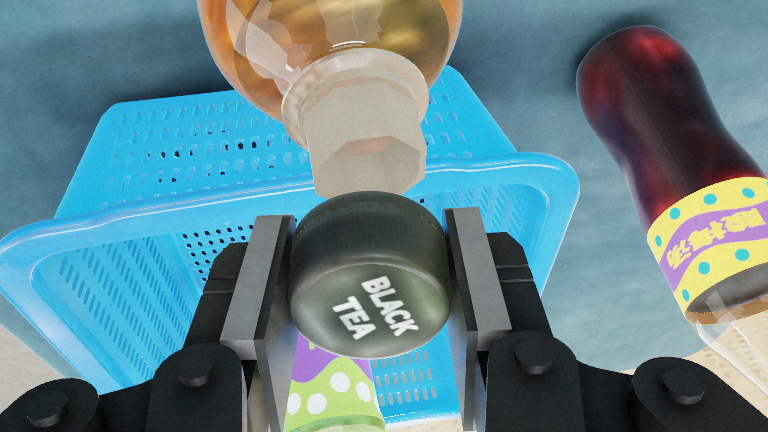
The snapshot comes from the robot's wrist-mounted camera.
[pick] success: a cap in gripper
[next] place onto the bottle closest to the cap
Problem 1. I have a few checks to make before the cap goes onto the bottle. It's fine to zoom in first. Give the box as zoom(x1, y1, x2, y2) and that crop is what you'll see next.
zoom(220, 50, 550, 380)
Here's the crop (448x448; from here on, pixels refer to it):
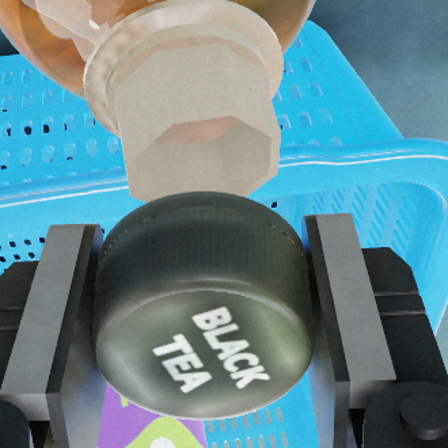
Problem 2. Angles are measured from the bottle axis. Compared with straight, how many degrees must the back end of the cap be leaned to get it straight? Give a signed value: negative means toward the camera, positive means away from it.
+14°
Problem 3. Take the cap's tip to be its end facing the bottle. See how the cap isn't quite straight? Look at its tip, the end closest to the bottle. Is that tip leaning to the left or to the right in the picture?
Right
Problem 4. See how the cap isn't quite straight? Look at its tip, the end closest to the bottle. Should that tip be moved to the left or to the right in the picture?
Left
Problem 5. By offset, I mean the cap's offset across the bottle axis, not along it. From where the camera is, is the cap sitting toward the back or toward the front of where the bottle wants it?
back
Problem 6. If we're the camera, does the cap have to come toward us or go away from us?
toward us
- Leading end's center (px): (202, 270)
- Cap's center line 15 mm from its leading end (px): (203, 350)
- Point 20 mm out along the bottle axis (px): (230, 277)
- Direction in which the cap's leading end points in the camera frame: [-0.03, -0.67, 0.75]
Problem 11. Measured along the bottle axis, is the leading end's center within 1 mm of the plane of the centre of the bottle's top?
No
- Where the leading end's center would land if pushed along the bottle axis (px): (185, 188)
